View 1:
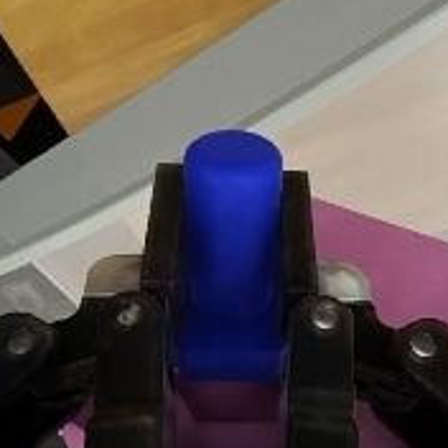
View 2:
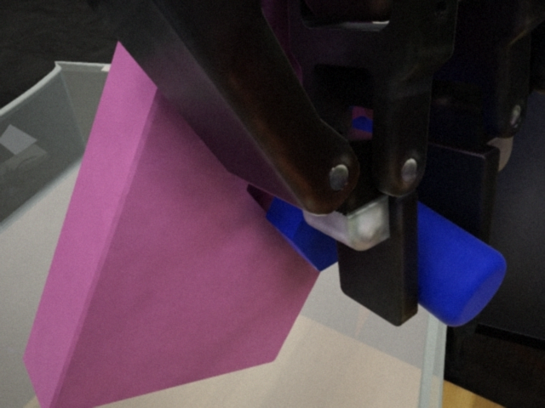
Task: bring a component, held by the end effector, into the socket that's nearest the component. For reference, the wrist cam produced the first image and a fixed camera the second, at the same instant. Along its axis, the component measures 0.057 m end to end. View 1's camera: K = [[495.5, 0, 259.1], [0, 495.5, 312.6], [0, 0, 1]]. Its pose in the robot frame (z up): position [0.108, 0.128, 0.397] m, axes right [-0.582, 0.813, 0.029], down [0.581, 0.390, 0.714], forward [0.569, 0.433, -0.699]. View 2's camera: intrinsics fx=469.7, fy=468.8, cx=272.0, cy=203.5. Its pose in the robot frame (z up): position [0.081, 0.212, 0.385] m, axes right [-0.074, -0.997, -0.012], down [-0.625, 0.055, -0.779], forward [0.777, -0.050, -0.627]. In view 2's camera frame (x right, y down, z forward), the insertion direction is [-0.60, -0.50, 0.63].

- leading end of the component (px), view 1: (231, 324)
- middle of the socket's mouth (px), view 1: (244, 356)
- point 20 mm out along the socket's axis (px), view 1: (247, 307)
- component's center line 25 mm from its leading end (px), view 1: (232, 259)
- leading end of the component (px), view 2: (327, 185)
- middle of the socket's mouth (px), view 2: (315, 159)
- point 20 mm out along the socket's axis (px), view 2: (362, 190)
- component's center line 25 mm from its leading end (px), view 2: (385, 227)
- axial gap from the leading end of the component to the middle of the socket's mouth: 1.8 mm
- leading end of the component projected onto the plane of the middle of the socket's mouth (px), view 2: (323, 183)
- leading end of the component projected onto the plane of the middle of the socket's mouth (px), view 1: (231, 328)

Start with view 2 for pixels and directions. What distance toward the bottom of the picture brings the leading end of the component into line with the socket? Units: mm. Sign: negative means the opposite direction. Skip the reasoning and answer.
-4.7

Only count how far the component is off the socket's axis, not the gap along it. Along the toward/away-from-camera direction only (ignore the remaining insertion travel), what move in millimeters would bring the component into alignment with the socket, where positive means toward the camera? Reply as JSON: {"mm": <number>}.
{"mm": 10.5}

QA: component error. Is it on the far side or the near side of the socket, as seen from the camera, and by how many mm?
Far side, 10.5 mm
